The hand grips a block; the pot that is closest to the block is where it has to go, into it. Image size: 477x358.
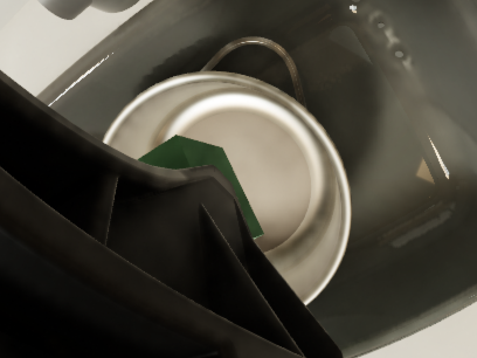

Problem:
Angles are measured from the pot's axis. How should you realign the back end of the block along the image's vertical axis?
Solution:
Tilt it down
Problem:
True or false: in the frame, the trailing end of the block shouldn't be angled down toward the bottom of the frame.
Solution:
False
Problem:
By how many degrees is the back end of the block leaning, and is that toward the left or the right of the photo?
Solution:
8°, toward the left.
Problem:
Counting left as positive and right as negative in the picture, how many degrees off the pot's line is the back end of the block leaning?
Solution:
8°
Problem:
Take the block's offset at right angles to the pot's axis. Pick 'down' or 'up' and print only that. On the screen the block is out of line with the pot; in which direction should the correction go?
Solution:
down
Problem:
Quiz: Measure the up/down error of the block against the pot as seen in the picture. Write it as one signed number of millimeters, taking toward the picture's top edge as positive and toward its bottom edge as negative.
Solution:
+7.5 mm
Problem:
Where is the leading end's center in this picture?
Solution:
(215, 204)
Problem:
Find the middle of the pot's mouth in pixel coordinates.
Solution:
(208, 214)
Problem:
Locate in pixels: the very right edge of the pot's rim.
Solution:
(345, 223)
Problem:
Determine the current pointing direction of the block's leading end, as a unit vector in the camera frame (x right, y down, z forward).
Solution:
[0.43, 0.17, 0.89]
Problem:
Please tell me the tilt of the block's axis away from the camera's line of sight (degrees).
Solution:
24°
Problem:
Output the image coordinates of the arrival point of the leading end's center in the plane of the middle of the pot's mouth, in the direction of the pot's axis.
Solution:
(221, 198)
